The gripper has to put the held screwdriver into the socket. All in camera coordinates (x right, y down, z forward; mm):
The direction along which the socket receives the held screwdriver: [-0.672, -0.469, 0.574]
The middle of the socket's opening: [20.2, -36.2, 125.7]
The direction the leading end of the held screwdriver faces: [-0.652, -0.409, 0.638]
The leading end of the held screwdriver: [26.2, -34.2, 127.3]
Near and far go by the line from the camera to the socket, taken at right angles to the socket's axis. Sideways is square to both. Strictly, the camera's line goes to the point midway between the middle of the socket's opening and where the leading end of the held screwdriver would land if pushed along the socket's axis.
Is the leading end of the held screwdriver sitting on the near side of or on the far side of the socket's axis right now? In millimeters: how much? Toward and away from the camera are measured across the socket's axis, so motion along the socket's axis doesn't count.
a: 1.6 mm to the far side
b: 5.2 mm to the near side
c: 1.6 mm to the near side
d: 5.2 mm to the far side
d
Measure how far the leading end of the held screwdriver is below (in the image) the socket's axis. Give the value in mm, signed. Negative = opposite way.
0.2
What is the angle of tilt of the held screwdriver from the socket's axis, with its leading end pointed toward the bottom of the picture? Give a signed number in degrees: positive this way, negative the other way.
4
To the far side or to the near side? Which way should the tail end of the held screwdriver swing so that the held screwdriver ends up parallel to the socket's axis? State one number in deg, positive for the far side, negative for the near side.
3
